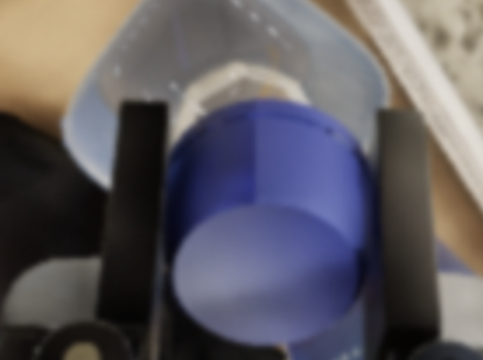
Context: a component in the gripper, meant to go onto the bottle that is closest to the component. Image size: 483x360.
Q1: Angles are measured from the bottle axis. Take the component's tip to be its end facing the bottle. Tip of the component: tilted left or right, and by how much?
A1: Right by 7°
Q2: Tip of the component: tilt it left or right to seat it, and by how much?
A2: Left by 7°
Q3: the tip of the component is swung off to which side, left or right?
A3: right
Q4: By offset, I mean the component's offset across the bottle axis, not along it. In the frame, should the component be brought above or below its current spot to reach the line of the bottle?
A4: Above
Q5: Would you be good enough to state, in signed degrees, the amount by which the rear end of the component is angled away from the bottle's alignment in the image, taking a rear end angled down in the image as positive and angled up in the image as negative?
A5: +26°
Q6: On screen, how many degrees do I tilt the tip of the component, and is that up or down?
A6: 26°, down
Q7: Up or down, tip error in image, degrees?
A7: Up 26°
